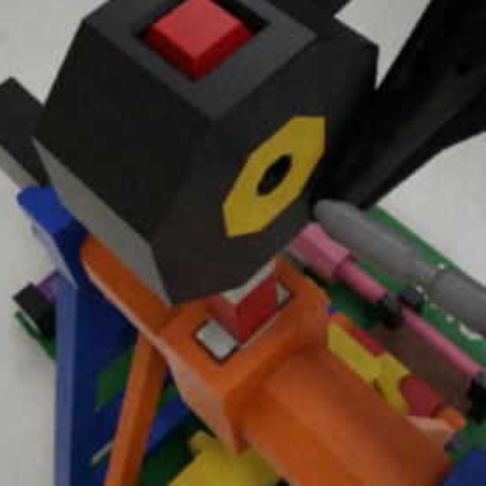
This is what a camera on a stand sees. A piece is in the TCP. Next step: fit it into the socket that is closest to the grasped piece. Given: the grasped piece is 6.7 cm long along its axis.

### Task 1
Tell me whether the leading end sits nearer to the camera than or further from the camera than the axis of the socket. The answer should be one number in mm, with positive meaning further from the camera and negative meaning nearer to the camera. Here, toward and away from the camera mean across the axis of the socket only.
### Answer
-1
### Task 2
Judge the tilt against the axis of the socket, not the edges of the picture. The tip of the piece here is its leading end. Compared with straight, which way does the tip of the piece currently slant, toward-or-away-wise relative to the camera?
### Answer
Away from the camera
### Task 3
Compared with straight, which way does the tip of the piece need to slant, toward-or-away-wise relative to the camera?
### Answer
Toward the camera
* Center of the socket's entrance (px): [275, 176]
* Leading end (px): [317, 207]
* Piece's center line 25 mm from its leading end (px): [461, 297]
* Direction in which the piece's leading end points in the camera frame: [-0.73, -0.45, 0.51]
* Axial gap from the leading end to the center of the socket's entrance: 9 mm
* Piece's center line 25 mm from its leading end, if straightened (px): [454, 313]
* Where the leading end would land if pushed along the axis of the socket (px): [275, 174]
